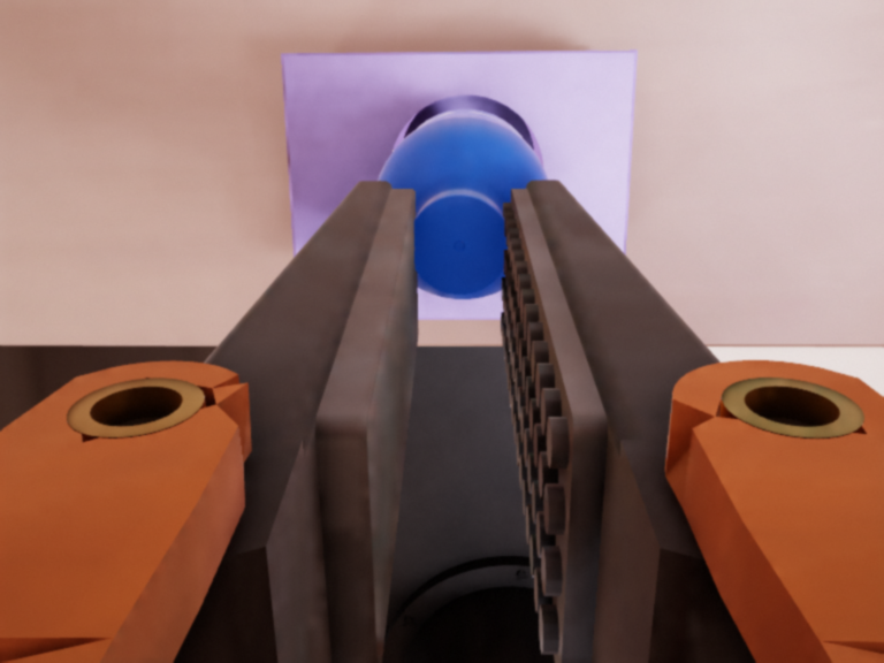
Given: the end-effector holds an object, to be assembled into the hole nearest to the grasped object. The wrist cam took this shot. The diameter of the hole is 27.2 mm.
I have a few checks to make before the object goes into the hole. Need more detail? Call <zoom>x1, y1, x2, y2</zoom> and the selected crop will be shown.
<zoom>330, 20, 620, 310</zoom>
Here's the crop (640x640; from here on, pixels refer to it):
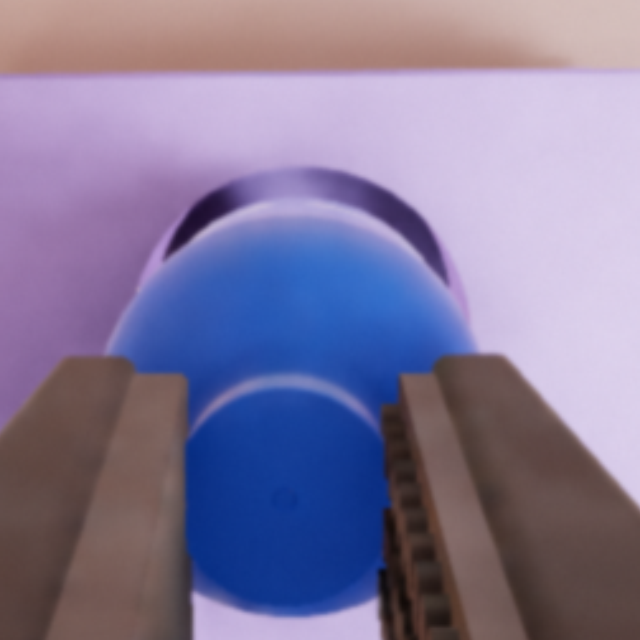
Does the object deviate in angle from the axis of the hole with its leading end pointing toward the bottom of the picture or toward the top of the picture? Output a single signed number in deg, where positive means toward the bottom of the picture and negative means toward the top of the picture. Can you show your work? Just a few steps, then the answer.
Leading end at [297, 356]
30 mm back along its center line: [288, 452]
If it were straight, that would be at [292, 422]
The difference has a component of 30.1 px toward the bottom of the picture
At about 16.42 px/mm, that's 30.1 / 16.42 = 1.8 mm
Its back end leans asin(1.8 / 30) = 3° that way, so its leading end points toward the top of the picture
Answer: -3
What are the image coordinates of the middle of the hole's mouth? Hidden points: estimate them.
[300, 343]
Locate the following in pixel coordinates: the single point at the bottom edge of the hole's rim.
[298, 510]
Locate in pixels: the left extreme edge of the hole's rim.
[129, 342]
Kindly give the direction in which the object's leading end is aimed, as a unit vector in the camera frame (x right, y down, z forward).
[0.04, -0.36, 0.93]
